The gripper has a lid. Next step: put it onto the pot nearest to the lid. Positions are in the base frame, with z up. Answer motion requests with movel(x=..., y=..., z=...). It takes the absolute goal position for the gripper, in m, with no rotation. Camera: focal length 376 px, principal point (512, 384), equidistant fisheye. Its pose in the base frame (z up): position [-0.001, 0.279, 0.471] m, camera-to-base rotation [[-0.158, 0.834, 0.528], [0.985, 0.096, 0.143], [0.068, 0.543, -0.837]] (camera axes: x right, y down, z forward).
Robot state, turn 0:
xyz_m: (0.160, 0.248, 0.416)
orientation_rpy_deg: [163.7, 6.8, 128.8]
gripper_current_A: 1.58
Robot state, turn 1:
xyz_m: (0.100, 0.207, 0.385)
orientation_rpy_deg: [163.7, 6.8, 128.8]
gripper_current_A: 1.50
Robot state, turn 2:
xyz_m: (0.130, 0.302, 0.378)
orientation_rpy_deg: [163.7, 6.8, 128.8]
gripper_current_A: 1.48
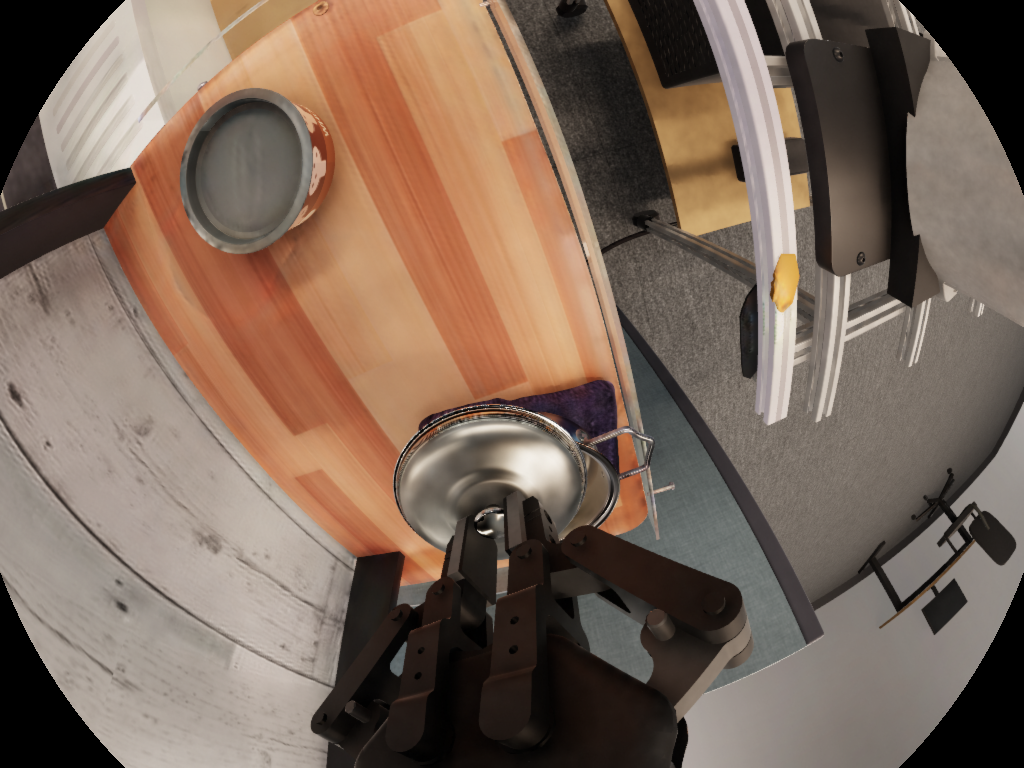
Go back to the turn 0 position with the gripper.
movel(x=0.160, y=0.248, z=0.416)
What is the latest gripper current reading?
1.48 A
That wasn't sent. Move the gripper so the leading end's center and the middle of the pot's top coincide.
movel(x=0.151, y=0.325, z=0.367)
